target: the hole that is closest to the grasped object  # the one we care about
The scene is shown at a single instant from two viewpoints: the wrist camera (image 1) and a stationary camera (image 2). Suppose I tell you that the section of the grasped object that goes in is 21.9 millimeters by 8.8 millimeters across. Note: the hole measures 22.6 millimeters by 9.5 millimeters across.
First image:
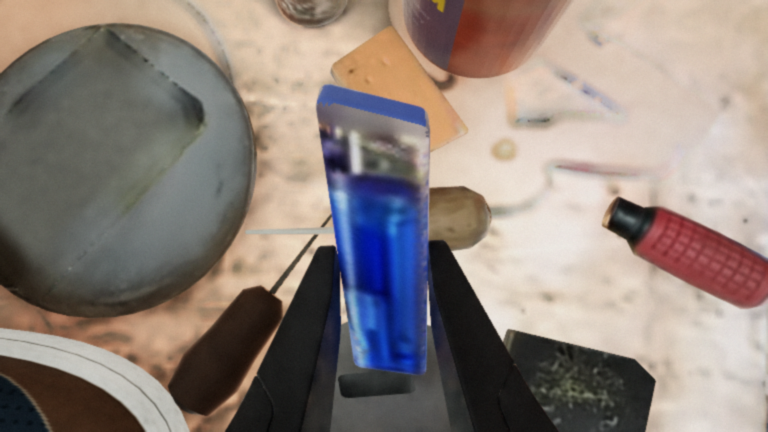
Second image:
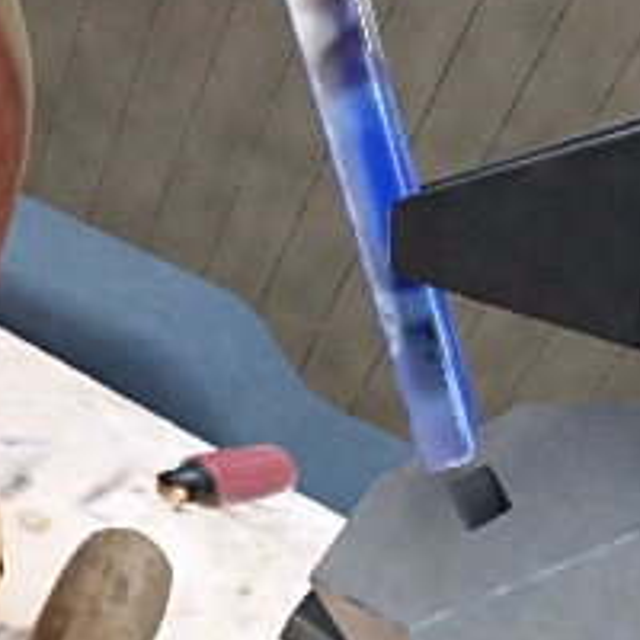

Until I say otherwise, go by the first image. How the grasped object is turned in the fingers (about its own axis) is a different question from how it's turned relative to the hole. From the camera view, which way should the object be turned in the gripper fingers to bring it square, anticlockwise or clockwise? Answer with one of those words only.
anticlockwise
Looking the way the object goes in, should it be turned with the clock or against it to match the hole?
Against it
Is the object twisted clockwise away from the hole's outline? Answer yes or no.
Yes
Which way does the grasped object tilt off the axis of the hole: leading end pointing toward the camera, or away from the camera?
away
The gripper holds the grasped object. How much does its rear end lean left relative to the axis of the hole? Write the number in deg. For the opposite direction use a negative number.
0
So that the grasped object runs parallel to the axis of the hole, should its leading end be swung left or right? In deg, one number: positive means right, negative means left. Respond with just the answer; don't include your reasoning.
0
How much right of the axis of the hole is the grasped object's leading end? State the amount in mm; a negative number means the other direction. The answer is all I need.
4.5
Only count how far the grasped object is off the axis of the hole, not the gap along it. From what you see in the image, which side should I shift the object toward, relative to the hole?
The left
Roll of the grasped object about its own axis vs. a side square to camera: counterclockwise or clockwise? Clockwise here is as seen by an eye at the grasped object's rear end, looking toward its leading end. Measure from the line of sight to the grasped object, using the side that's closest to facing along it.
clockwise
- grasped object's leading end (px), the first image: (389, 360)
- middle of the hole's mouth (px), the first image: (376, 383)
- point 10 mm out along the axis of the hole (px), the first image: (373, 357)
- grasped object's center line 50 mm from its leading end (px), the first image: (380, 226)
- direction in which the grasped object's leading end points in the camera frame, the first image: [0.05, 0.78, 0.63]
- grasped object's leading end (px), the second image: (453, 449)
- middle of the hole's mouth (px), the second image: (476, 496)
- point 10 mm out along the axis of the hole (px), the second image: (452, 452)
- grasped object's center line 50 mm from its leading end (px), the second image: (377, 175)
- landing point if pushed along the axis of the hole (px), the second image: (473, 486)
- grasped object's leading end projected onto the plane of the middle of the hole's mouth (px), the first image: (391, 383)
